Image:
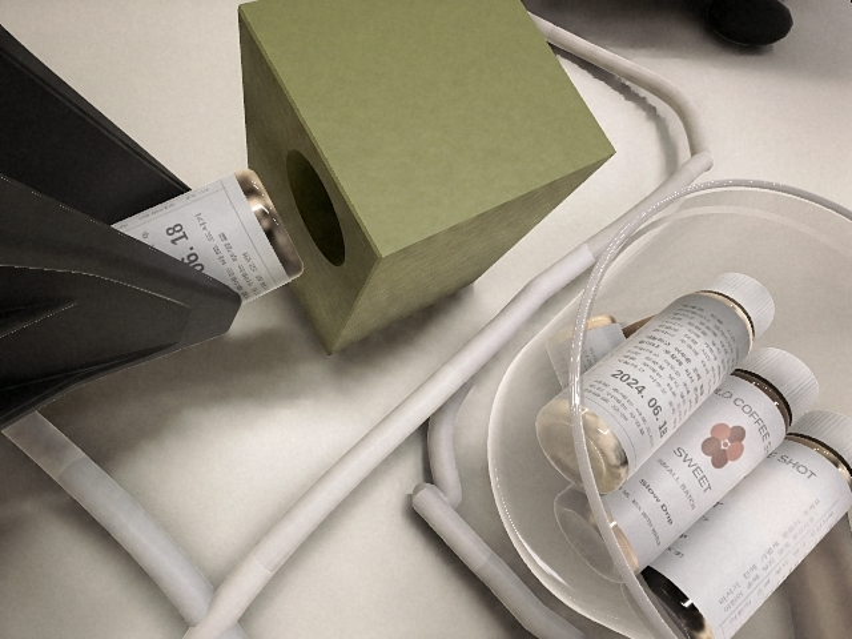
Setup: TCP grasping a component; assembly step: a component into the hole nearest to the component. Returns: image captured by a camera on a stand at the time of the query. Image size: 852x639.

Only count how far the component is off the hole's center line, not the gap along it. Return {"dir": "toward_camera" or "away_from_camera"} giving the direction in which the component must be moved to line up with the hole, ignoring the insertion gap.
{"dir": "toward_camera"}

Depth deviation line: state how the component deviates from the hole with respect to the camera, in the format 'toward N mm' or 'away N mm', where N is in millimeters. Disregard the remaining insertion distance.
away 5 mm

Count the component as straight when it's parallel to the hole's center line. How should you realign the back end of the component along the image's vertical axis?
Tilt it up

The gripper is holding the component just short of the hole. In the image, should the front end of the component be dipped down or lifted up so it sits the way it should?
down

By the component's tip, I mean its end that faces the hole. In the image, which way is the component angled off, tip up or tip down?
Tip up

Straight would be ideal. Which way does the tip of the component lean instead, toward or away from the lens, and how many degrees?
Toward the lens, 11°

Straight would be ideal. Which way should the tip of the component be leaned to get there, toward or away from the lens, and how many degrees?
Away from the lens, 11°

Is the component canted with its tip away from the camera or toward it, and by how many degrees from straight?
Tip toward the camera, 11°
